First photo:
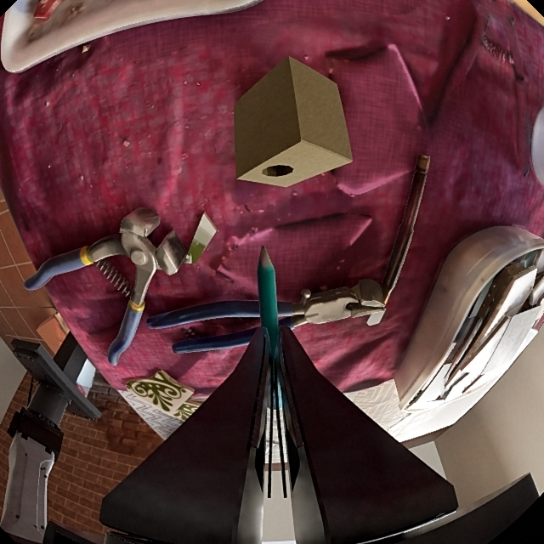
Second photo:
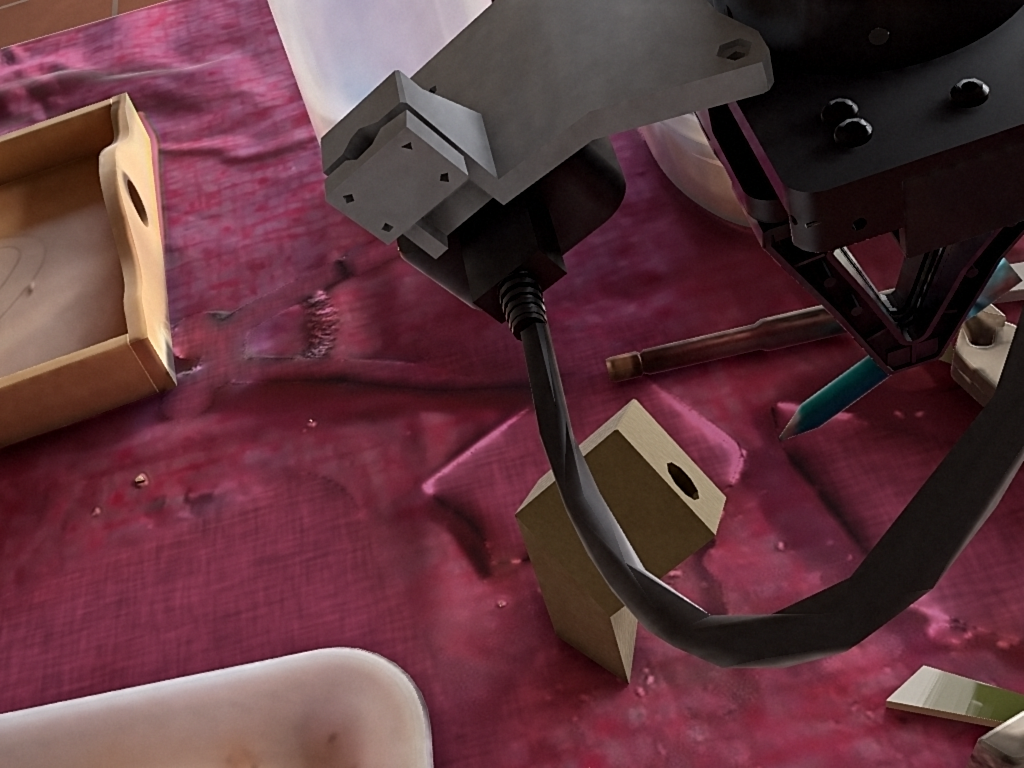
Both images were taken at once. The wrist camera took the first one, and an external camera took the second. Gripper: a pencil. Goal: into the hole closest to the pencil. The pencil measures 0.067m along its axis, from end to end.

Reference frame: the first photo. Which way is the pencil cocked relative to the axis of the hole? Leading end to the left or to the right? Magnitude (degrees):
0 degrees
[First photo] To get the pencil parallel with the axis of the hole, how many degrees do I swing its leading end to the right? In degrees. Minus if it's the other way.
0
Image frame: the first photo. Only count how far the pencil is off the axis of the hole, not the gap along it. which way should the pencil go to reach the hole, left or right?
right
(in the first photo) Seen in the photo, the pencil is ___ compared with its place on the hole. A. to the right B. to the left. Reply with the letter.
B
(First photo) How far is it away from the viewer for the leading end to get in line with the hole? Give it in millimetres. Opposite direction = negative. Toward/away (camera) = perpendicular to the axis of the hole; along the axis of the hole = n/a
-1.8
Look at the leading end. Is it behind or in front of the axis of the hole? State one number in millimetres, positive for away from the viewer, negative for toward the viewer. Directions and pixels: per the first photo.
1.8
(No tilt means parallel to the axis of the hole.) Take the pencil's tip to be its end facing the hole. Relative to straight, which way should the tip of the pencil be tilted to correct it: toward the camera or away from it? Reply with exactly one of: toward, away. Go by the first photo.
away
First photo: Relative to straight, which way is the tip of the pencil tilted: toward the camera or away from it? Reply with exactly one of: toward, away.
toward
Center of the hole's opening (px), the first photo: [277, 171]
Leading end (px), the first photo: [263, 245]
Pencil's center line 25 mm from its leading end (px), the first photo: [267, 311]
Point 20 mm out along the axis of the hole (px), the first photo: [281, 221]
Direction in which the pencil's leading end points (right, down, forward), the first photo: [-0.07, -1.00, -0.07]
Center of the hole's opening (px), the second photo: [683, 480]
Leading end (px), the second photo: [780, 438]
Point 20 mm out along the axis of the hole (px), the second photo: [740, 434]
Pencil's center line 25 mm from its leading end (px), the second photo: [862, 379]
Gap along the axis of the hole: 28.2 mm
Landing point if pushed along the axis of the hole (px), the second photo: [696, 504]
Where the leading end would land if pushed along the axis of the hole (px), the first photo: [258, 174]
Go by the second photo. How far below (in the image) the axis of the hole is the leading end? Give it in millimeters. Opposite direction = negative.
7.0
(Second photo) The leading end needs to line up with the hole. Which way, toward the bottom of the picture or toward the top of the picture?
Up
